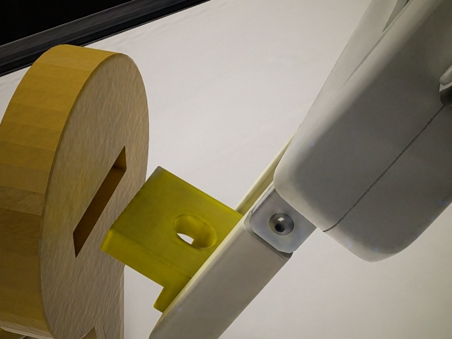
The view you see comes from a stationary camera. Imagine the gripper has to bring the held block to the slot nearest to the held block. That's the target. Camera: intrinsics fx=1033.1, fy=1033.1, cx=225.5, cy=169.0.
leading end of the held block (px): (130,204)
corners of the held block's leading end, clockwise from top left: (158,164), (148,183), (98,249), (108,228)
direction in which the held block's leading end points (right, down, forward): [-0.86, -0.51, 0.03]
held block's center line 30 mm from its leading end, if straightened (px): (208,220)
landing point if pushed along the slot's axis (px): (101,199)
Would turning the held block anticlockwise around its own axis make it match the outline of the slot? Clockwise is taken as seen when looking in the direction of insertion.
yes
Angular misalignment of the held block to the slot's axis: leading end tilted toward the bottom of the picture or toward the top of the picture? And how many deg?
up, 19.4°
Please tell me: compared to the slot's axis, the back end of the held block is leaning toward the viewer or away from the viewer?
away
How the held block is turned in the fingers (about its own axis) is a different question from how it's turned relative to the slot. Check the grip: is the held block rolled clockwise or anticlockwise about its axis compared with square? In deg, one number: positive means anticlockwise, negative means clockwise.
1.0
